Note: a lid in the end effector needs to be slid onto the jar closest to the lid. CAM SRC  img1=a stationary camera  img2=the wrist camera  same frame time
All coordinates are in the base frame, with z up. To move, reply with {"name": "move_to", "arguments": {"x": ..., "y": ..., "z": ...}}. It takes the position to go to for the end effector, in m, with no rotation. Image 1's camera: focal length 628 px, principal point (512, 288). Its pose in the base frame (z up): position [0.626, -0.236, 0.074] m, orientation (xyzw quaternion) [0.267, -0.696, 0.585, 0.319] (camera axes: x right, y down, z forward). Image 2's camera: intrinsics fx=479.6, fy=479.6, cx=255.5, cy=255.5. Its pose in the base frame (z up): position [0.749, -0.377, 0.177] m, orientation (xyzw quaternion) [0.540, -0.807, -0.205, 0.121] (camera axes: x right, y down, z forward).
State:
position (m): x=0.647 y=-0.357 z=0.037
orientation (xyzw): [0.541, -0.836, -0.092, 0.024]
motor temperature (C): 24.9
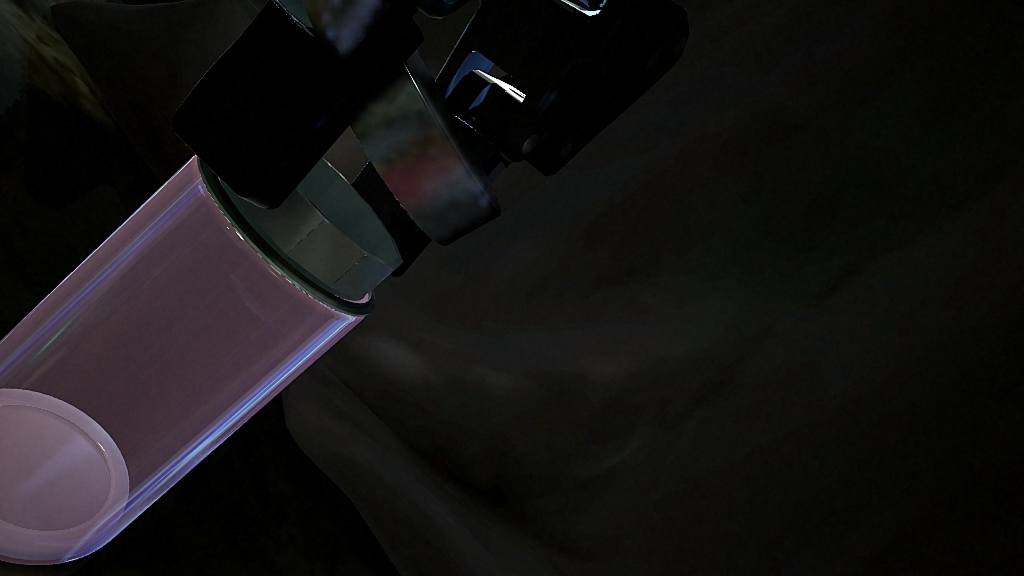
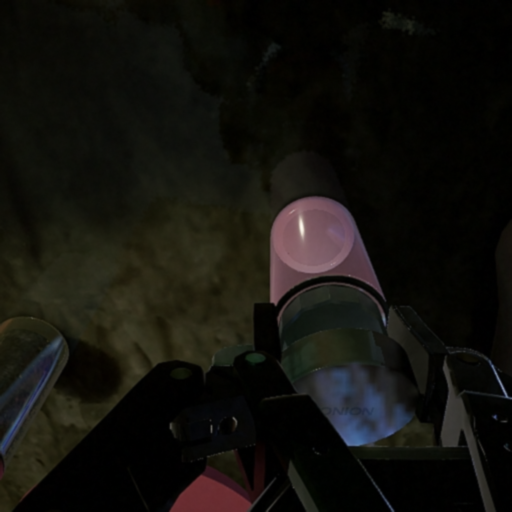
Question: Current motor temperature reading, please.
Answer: 24.9 C

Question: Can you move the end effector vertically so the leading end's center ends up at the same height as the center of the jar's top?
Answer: {"name": "move_to", "arguments": {"x": 0.647, "y": -0.357, "z": 0.023}}
